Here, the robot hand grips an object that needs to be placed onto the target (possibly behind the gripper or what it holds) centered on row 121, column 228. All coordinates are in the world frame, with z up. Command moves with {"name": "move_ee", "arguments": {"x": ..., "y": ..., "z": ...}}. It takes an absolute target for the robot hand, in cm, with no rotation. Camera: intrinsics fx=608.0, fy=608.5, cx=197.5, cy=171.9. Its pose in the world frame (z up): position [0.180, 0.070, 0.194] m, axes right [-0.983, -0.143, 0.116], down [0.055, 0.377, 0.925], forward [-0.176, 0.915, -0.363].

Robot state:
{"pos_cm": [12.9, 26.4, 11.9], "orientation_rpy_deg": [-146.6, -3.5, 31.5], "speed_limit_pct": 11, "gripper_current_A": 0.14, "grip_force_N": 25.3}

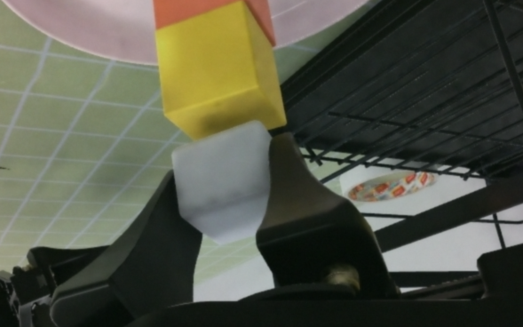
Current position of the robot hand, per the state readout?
[12.9, 26.4, 11.9]

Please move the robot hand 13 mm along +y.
{"name": "move_ee", "arguments": {"x": 12.9, "y": 27.7, "z": 11.9}}

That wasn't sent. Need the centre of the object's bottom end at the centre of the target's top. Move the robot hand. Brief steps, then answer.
Now at [12.9, 26.4, 11.9]
Move by [0.1, -0.6, -0.9]
x: 12.9 + 0.1 = 13.0
y: 26.4 - 0.6 = 25.8
z: 11.9 - 0.9 = 11.0
Final answer: {"name": "move_ee", "arguments": {"x": 13.0, "y": 25.8, "z": 11.0}}
